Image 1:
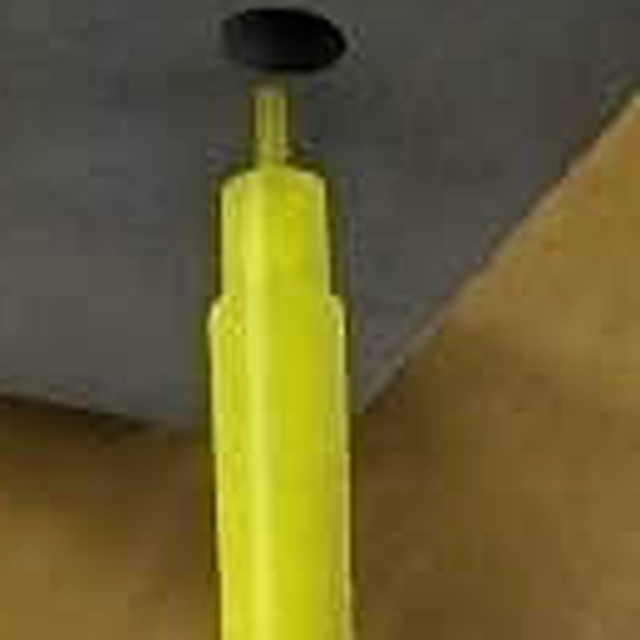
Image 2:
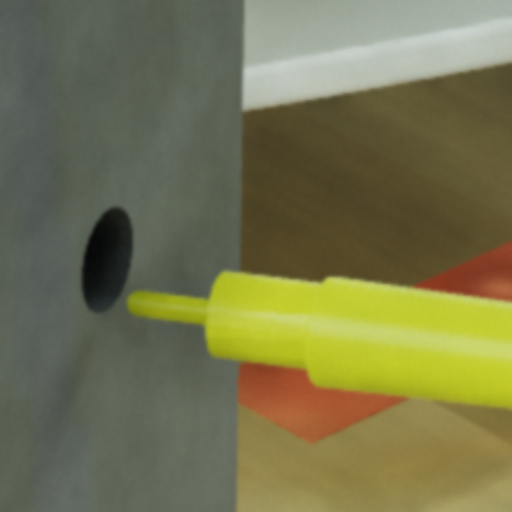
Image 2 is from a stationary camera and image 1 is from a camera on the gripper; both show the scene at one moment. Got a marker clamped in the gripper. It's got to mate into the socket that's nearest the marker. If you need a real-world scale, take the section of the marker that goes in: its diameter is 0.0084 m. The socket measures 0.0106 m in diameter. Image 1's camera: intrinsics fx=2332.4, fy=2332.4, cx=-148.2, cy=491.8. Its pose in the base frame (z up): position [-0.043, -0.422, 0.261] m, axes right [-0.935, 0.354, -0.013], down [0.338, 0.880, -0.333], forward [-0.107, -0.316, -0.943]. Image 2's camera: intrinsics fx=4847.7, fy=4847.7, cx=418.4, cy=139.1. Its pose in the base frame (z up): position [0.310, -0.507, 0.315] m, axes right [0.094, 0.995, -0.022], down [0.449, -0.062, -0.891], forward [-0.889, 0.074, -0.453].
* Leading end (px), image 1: (269, 88)
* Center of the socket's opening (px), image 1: (281, 42)
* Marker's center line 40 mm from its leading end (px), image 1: (284, 538)
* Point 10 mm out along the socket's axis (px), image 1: (268, 148)
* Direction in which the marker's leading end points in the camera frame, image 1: [0.03, -0.94, 0.34]
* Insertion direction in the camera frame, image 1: [0.16, -0.93, 0.33]
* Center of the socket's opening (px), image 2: (107, 260)
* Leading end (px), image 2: (127, 301)
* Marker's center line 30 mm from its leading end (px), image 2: (419, 339)
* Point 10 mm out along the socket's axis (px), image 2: (198, 279)
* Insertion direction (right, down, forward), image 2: [-0.91, -0.17, 0.38]
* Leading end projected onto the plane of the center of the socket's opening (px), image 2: (109, 298)
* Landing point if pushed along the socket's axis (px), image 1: (272, 67)
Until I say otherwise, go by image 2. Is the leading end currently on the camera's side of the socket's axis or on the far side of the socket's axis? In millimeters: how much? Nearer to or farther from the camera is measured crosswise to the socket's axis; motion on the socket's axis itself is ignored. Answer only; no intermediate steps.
Far side, 2.1 mm
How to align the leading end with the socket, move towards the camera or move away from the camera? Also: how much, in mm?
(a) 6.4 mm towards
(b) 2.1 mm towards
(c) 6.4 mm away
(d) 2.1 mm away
b
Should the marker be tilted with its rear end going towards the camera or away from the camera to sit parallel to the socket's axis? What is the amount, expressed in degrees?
Towards, 6°
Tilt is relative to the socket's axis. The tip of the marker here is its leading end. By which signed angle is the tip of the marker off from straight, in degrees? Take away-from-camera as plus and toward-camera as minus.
-6°
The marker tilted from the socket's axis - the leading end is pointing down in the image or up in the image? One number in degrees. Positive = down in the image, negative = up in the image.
+4
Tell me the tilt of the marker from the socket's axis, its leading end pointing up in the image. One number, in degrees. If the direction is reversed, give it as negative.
-4
